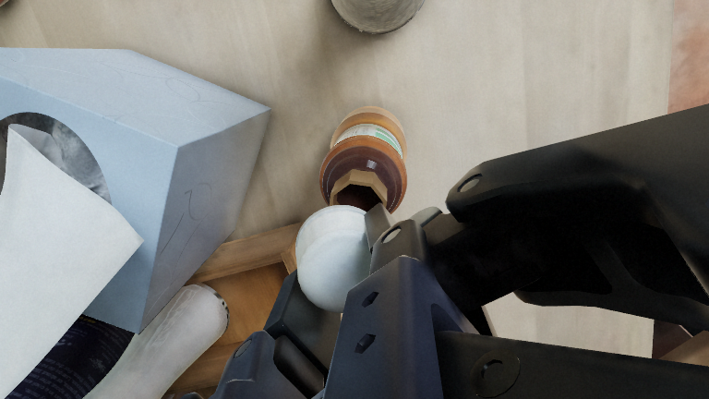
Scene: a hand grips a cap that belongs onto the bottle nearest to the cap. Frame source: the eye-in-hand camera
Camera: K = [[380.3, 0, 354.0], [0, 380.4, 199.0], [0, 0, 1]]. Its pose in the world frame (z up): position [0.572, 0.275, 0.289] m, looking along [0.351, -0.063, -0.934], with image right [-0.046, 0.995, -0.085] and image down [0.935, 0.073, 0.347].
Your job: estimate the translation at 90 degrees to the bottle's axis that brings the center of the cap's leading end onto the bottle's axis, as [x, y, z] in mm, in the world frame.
[-2.7, 3.4, 0.0]
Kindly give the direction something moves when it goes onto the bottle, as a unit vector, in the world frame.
[0.00, 0.00, -1.00]
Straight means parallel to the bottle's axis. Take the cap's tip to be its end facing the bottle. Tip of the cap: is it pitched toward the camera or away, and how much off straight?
Away, 4°
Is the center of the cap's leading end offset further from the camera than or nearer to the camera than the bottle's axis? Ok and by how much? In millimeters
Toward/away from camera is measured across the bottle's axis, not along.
Further, 3.2 mm
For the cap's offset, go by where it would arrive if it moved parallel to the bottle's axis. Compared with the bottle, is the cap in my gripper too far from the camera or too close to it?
It's too far from the camera.
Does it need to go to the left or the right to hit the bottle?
right
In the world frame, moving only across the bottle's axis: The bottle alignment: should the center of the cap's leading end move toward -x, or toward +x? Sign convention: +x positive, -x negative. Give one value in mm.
-2.7
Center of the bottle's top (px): [357, 208]
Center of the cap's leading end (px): [340, 246]
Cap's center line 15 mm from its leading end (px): [344, 268]
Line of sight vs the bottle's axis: 22 degrees
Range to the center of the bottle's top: 15.5 cm
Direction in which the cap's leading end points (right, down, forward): [-0.11, -0.32, 0.94]
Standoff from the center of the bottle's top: 28.6 mm
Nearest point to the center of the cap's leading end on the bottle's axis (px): [350, 239]
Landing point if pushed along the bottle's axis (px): [348, 214]
